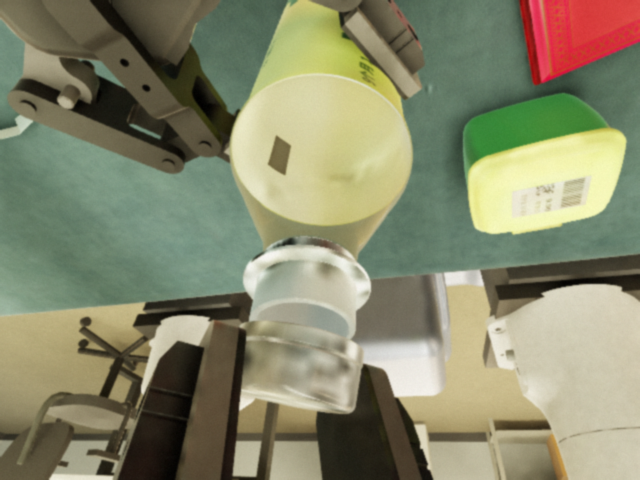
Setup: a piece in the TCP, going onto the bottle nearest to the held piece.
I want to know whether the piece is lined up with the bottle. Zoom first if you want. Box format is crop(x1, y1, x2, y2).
crop(210, 250, 420, 460)
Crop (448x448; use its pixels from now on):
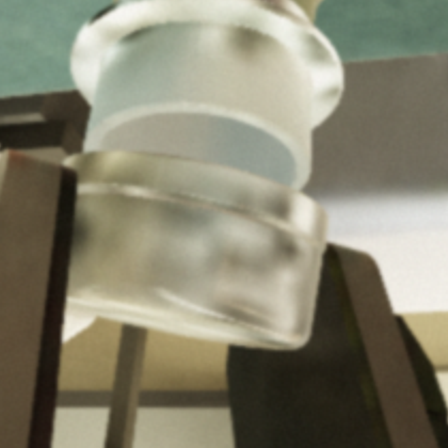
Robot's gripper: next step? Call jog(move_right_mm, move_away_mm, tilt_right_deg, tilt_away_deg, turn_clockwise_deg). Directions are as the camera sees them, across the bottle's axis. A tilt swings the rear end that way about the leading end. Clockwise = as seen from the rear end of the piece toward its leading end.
jog(0.0, 1.8, 6, -12, 0)
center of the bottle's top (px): [196, 167]
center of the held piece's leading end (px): [194, 195]
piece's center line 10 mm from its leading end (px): [173, 296]
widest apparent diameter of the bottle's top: 229 px
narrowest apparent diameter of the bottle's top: 107 px
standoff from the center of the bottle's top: 4.0 mm
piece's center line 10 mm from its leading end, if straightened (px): [183, 293]
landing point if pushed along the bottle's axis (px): [197, 159]
